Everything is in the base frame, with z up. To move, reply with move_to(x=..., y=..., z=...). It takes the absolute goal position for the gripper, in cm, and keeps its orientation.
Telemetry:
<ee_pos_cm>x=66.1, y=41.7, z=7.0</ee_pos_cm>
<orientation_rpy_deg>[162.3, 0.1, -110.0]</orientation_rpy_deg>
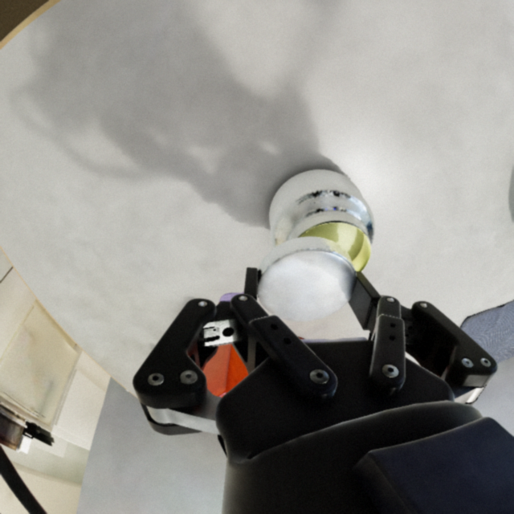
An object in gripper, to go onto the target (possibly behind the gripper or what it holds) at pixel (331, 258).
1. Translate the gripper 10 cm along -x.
move_to(x=56.1, y=41.7, z=7.0)

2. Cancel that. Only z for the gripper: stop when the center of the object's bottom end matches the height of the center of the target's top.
move_to(x=66.1, y=41.7, z=6.1)
